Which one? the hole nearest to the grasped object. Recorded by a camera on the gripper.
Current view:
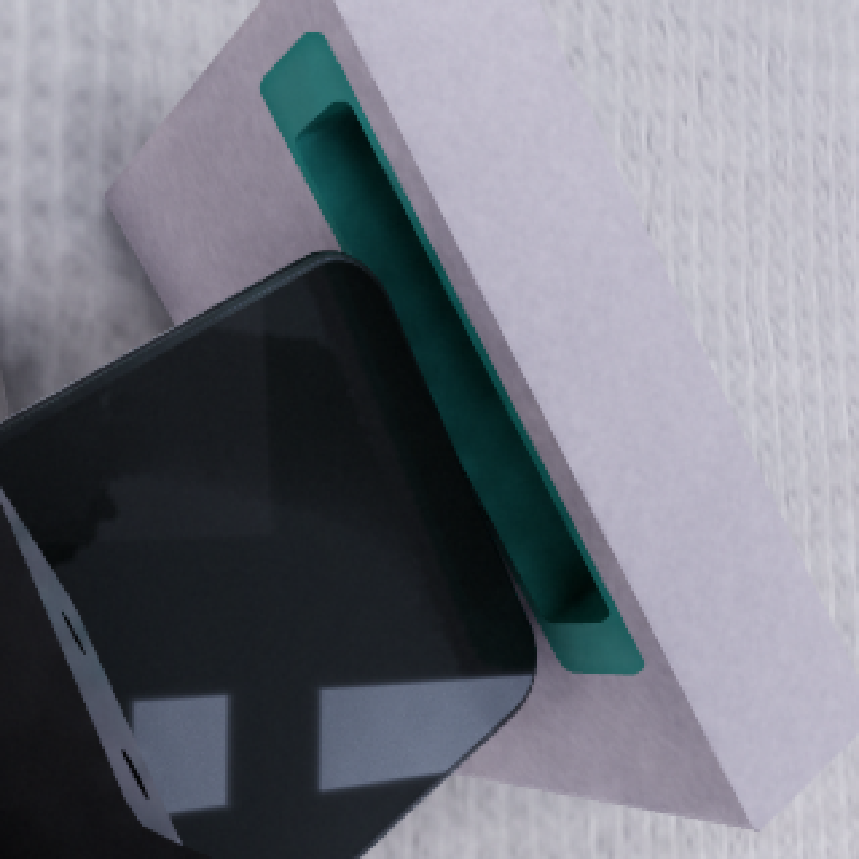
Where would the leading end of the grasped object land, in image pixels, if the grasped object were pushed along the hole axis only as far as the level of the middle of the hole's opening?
(455, 463)
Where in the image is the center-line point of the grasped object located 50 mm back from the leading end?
(210, 641)
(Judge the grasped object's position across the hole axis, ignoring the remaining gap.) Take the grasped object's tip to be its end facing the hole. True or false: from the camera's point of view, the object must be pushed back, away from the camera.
False
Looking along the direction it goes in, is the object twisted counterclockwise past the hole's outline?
No.
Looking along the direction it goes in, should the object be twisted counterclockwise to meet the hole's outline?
Yes.
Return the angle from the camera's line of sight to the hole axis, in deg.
51°
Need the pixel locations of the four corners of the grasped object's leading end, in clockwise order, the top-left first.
(346, 274), (380, 259), (548, 651), (510, 650)
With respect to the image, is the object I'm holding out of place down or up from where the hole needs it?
down
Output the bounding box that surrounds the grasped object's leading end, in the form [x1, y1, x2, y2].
[346, 259, 548, 651]
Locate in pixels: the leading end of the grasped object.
(449, 467)
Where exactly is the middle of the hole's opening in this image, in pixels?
(453, 381)
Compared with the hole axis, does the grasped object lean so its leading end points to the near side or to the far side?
Far side
